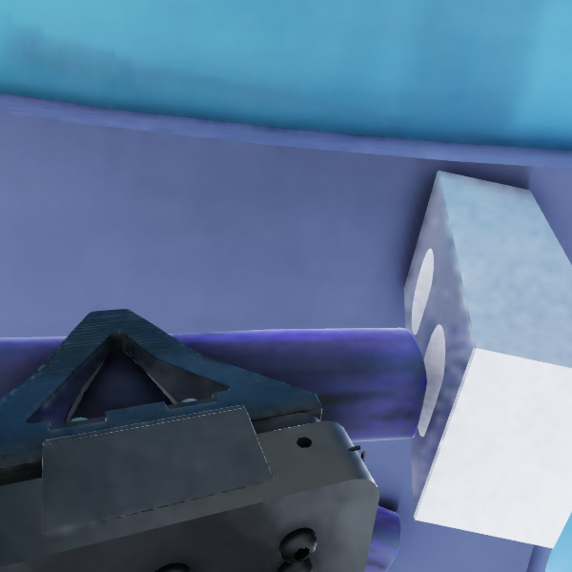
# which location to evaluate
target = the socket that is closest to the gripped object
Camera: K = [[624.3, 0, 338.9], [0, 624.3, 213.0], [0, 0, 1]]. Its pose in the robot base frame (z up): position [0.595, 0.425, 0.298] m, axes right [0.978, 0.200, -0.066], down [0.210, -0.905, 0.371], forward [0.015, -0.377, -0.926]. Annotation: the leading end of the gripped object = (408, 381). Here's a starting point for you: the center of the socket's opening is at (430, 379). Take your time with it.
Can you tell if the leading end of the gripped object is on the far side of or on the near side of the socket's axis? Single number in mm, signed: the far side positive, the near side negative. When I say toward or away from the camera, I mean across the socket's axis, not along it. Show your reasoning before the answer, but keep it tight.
Leading end at (408, 381), socket at (430, 379)
Gap along the axis ≈ 6.2 mm
Pushed straight in, it lands at (427, 385)
Its miss has a component of 1.4 px to the far side
Scale that way ≈ 0.65 px/mm
Offset = 1.4 / 0.65 = 2.2 mm
Answer: 2.2
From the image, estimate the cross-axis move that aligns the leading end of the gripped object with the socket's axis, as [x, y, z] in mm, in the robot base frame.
[0.0, 3.0, 0.5]
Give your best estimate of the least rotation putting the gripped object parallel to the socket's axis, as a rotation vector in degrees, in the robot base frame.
[0, -16, -4]
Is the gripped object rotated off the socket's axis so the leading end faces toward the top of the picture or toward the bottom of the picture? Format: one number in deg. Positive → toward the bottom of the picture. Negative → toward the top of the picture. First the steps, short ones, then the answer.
Leading end at (408, 381)
50 mm back along its center line: (251, 387)
If it were straight, that would be at (255, 349)
The difference has a component of 37.2 px toward the bottom of the picture
At about 3.36 px/mm, that's 37.2 / 3.36 = 11.1 mm
Its back end leans asin(11.1 / 50) = 13° that way, so its leading end points toward the top of the picture
Answer: -13
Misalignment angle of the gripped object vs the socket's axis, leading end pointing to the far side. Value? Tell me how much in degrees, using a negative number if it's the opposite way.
11
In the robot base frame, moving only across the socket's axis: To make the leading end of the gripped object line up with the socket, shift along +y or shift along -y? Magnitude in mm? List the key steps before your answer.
Move toward the bottom of the picture ≈ -2.1 mm, along [0.00, -0.82, 0.58]
Move to the far side ≈ -2.2 mm, along [0.00, -0.58, -0.82]
y: -2.1 × -0.82 + -2.2 × -0.58 = 3.0 mm
Answer: +y, 3.0 mm
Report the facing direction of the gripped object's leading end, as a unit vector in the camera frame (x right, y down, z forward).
[0.97, 0.03, 0.24]
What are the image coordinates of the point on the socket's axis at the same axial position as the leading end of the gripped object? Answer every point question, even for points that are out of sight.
(411, 375)
